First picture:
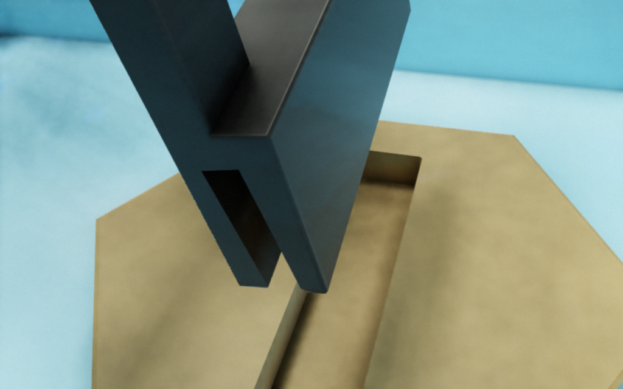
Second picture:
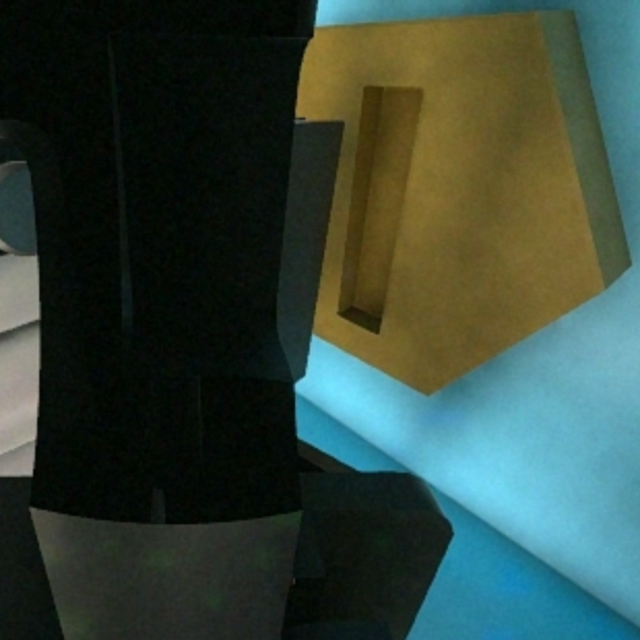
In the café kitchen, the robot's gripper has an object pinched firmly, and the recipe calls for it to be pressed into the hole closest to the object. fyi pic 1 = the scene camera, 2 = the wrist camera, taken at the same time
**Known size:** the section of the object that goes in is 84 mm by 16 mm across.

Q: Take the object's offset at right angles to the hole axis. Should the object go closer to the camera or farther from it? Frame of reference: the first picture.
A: Closer
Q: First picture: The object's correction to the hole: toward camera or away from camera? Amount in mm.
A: Toward camera, 2 mm.
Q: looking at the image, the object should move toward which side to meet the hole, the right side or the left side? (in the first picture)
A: the right side
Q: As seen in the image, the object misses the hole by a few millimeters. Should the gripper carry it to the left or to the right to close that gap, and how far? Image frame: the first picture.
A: To the right, 1 mm
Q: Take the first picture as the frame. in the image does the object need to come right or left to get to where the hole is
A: right
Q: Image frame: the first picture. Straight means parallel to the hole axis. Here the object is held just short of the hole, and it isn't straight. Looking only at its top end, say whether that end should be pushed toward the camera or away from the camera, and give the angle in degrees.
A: Away from the camera, 4°
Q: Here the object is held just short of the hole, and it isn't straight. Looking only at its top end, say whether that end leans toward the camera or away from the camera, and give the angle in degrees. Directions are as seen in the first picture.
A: Toward the camera, 4°
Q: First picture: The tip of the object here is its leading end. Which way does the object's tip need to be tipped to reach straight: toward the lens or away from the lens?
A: Toward the lens, by 4°.
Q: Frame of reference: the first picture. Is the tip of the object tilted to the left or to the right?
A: The tip is tilted to the right.
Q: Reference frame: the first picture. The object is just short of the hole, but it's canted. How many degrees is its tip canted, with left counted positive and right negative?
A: -10°
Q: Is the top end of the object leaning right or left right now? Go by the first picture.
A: Left
